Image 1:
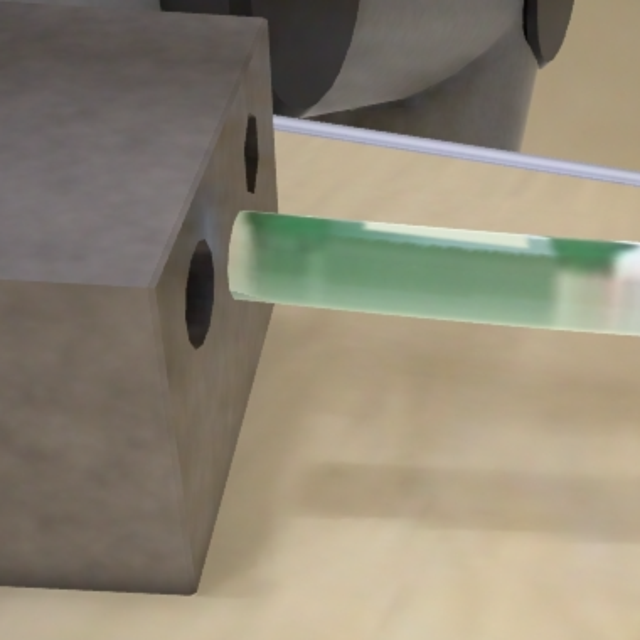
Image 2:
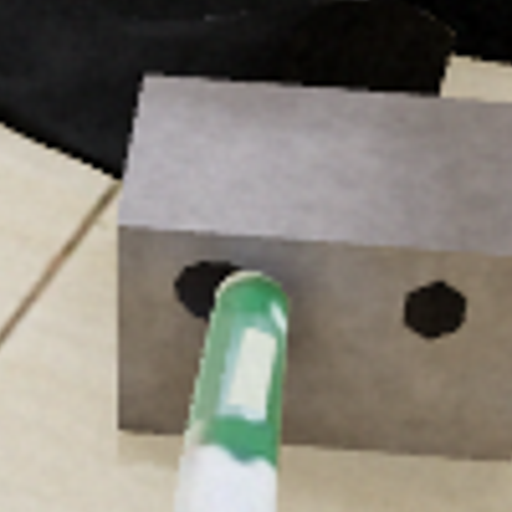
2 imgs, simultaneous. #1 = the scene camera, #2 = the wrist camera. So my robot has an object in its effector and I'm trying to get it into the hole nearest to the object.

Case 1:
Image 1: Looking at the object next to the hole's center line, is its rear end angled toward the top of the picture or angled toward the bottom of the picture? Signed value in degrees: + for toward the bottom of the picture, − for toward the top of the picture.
1.4
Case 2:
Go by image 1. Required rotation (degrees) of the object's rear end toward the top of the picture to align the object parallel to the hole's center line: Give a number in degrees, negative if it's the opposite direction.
1.4
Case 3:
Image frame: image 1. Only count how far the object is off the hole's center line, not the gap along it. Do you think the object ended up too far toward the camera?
No
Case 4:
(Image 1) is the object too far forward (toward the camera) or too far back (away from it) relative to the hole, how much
too far back, 4 mm
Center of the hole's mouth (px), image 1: x=200, y=294
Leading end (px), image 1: x=238, y=254
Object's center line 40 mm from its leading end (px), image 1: x=621, y=286
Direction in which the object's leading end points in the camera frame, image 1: [-1.00, -0.08, -0.03]
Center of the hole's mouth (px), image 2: x=219, y=294
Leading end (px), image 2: x=253, y=298
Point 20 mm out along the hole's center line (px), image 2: x=209, y=377
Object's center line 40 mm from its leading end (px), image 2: x=231, y=481
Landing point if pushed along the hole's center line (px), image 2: x=254, y=286
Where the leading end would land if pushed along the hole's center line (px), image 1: x=208, y=252
